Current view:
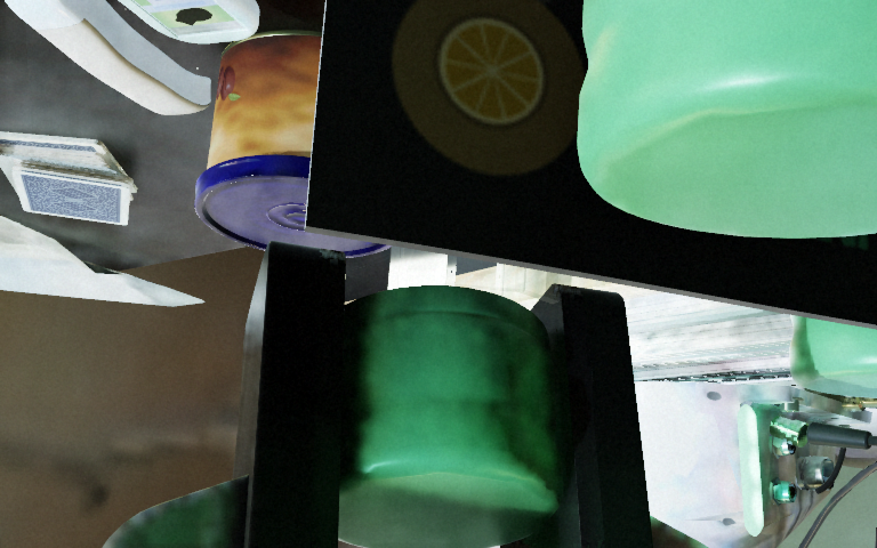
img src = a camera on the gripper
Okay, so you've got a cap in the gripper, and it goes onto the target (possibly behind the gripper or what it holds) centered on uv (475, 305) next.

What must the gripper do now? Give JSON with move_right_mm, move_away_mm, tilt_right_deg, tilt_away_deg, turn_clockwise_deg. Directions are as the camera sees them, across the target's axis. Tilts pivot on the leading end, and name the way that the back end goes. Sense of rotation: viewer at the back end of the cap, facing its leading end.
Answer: {"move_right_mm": 4.5, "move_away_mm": -0.1, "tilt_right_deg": -5, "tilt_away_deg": 20, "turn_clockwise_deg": 0}
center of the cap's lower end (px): [430, 347]
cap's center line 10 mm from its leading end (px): [432, 434]
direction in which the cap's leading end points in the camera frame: [-0.02, -0.84, 0.55]
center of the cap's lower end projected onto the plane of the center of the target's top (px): [433, 302]
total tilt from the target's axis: 20.6°
